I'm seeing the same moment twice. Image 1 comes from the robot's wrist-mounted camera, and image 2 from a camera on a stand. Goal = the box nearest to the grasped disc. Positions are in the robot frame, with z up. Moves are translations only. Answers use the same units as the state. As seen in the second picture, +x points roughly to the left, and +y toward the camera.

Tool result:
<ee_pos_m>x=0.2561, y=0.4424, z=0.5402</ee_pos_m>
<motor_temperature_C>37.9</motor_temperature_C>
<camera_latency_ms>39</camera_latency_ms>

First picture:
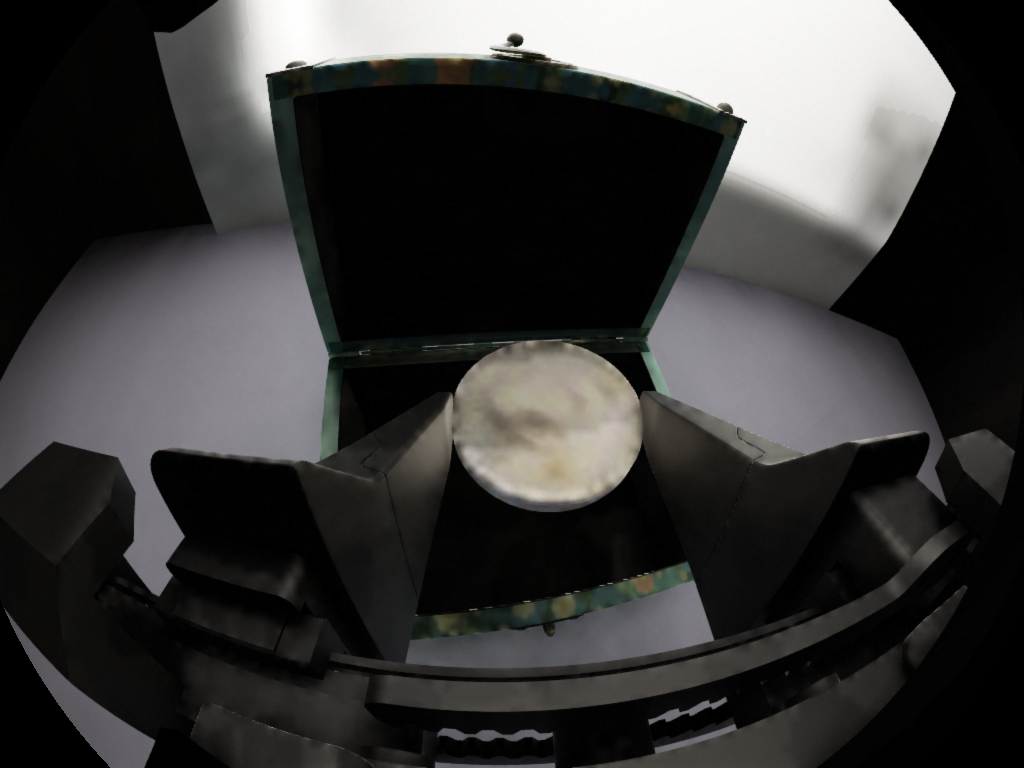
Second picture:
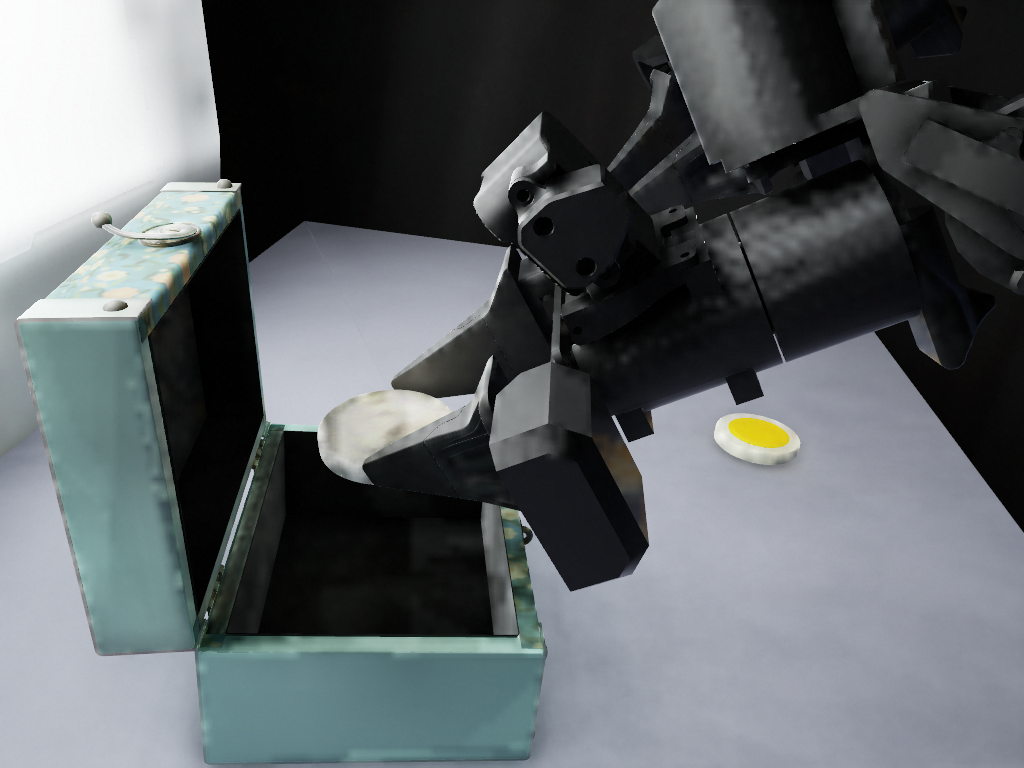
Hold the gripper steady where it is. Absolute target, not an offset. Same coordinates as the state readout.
x=0.2561, y=0.4424, z=0.5402
